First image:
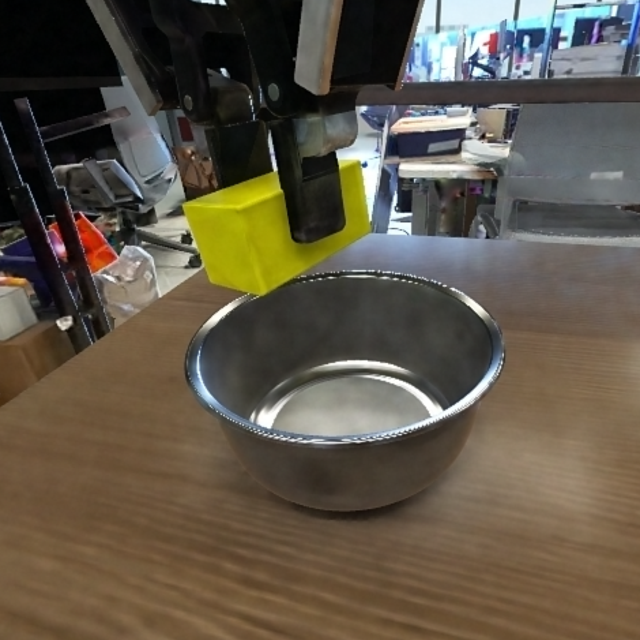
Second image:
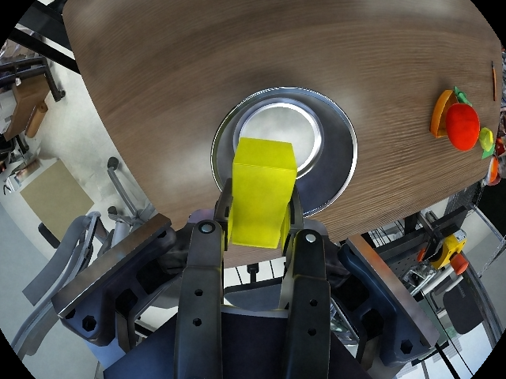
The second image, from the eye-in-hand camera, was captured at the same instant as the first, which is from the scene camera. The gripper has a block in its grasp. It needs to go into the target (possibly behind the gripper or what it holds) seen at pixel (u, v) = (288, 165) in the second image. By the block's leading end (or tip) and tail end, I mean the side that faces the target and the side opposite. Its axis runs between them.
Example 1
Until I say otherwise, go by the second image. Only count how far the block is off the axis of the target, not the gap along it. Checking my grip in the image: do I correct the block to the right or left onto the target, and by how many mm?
Right, 21.2 mm
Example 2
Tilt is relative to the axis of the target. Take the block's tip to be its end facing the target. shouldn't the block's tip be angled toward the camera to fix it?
no
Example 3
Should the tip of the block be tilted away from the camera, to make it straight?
Yes
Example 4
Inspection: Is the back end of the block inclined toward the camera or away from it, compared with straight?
The back end is inclined 2° away from the camera.
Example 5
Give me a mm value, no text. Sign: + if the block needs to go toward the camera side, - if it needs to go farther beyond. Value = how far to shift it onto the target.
-7.4
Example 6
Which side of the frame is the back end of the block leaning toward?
Left
